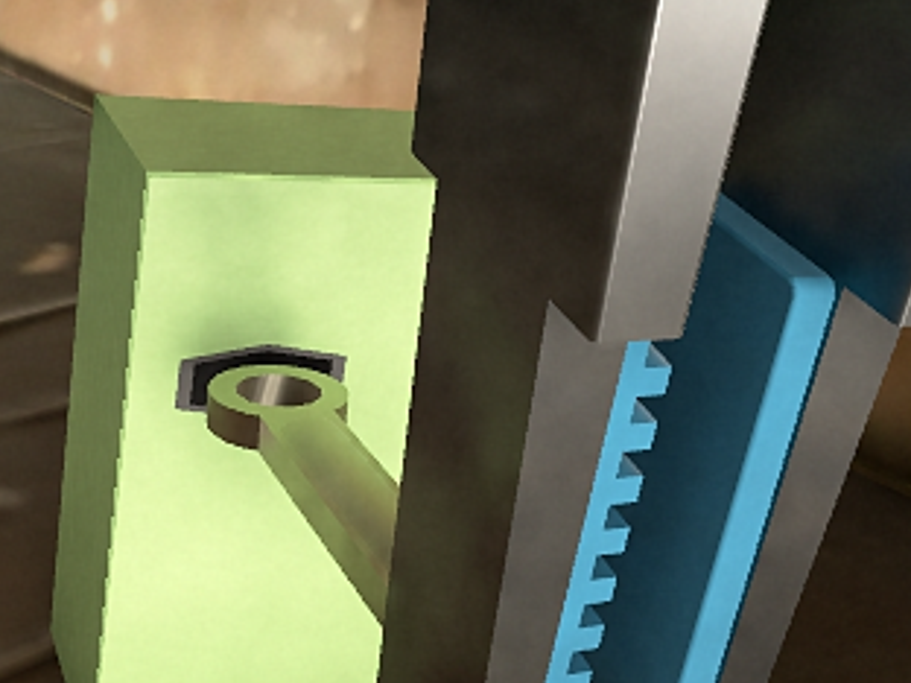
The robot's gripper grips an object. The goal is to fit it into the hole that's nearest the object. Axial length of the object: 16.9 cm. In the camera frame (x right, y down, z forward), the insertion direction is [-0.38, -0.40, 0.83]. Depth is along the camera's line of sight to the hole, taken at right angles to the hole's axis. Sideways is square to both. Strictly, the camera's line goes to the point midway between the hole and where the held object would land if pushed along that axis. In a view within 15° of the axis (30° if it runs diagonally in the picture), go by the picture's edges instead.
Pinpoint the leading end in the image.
(257, 381)
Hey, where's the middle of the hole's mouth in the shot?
(262, 382)
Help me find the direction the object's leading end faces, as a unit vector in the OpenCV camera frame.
[-0.38, -0.32, 0.87]
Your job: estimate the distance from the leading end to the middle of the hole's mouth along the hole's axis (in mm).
10.3 mm
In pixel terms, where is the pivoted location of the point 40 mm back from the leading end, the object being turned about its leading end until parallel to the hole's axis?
(371, 560)
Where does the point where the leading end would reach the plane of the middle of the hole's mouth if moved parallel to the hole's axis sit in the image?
(234, 345)
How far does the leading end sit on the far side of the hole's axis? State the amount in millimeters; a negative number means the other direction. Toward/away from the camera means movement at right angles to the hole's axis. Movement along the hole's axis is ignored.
-7.0
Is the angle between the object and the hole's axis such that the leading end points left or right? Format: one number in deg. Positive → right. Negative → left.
-3
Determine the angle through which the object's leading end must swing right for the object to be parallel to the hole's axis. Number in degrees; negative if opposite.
+3
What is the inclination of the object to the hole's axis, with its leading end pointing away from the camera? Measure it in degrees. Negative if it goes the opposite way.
+5
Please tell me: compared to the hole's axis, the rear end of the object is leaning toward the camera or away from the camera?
Toward
